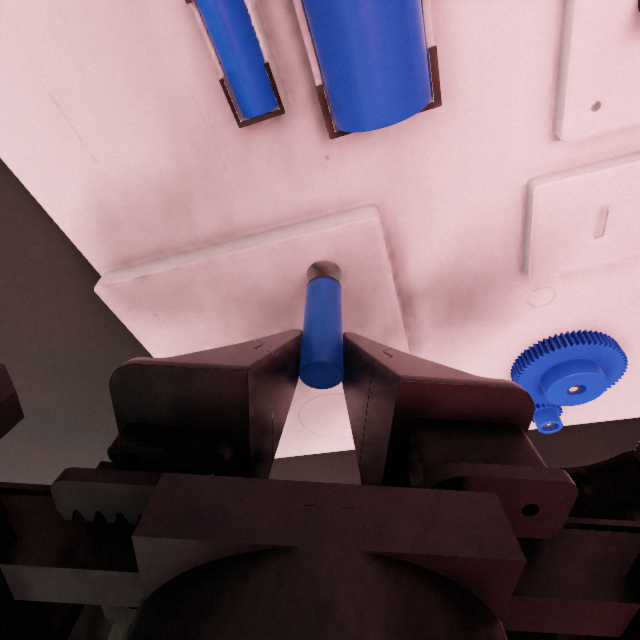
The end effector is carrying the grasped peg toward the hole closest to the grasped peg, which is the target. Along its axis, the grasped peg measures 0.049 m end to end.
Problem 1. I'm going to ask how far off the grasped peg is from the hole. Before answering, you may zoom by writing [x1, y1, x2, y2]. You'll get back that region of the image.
[240, 210, 460, 430]
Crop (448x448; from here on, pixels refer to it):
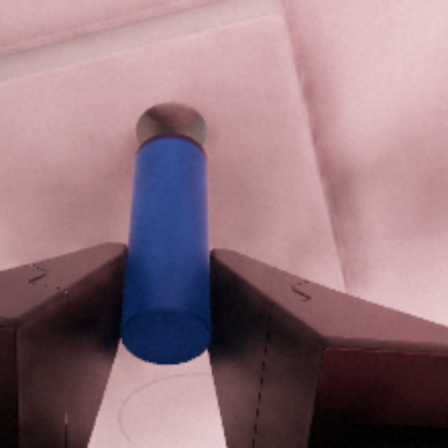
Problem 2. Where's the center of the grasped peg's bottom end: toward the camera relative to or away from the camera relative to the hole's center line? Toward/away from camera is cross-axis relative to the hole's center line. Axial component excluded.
Toward
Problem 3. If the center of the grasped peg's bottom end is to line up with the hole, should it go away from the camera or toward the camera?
Away
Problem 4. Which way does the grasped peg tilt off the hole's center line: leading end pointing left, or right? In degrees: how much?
Left, 1°
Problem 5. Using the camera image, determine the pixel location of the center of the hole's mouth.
(171, 132)
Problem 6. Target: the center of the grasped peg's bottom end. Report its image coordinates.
(170, 160)
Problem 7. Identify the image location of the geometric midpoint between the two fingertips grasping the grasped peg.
(175, 264)
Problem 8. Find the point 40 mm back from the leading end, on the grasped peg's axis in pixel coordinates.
(167, 299)
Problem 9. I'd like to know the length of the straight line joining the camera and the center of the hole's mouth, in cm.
19.4 cm
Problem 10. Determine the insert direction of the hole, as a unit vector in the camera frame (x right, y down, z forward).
[0.04, -0.69, 0.72]
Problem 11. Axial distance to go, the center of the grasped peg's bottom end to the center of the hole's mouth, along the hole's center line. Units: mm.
16.4 mm
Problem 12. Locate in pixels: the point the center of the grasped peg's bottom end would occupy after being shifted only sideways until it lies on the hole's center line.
(169, 177)
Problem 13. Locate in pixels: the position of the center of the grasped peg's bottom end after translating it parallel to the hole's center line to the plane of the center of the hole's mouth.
(173, 116)
